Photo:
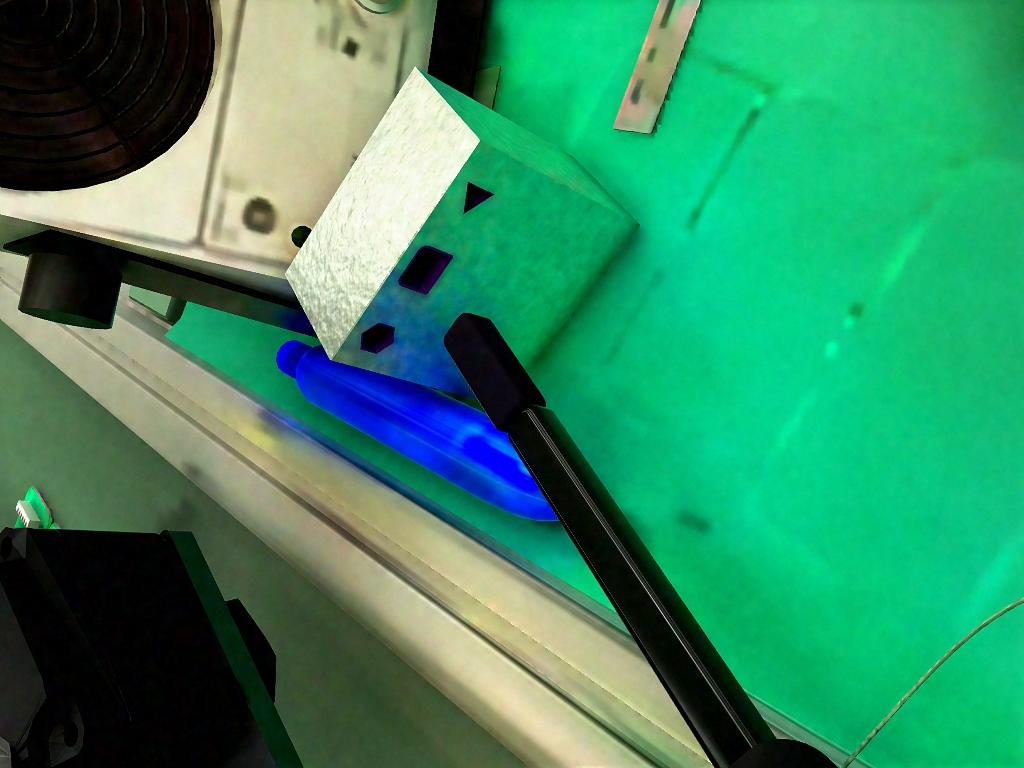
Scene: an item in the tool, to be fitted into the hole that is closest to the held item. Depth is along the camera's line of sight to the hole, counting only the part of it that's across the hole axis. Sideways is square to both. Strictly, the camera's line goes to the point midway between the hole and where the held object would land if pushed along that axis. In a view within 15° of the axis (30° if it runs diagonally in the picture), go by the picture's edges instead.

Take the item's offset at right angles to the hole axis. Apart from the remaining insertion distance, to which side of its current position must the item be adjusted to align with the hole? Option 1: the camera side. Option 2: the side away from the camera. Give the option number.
2
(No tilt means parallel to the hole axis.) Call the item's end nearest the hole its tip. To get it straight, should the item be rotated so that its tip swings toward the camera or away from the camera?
Away from the camera
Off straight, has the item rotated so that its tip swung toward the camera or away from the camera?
Toward the camera
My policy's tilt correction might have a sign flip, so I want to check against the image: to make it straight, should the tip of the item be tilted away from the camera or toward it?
The tip should be tilted away from the camera.
